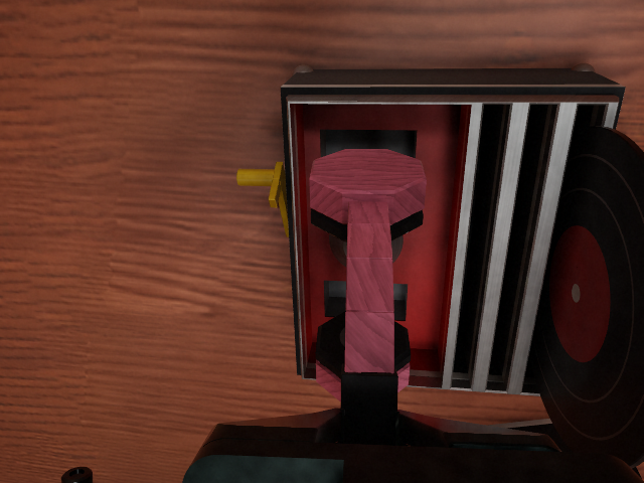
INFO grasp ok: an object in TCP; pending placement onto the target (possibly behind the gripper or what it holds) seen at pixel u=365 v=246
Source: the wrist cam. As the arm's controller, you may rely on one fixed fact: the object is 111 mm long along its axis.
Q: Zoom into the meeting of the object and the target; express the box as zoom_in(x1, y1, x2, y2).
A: zoom_in(210, 70, 570, 430)
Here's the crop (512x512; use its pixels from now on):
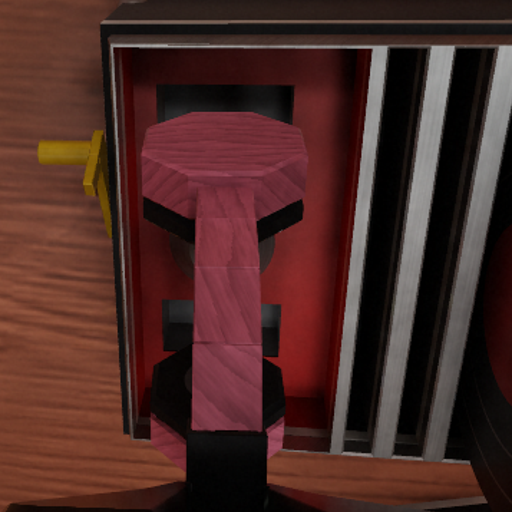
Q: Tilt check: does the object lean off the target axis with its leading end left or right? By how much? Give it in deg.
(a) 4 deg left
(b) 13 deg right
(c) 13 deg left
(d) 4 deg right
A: a
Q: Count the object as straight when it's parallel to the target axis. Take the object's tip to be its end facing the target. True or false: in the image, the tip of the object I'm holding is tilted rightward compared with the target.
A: False
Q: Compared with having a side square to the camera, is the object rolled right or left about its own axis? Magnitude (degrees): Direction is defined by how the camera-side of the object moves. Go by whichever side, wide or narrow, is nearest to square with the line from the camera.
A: 2 deg right
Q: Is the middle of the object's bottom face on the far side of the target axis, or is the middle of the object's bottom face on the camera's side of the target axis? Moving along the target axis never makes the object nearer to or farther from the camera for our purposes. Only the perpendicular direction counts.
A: camera's side
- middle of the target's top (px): (220, 251)
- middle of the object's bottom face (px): (218, 263)
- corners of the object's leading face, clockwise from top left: (187, 110), (258, 110), (244, 386), (187, 385)
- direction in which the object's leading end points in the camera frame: [0.06, -0.51, 0.86]
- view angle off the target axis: 27 deg
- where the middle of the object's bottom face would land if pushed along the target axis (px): (220, 247)
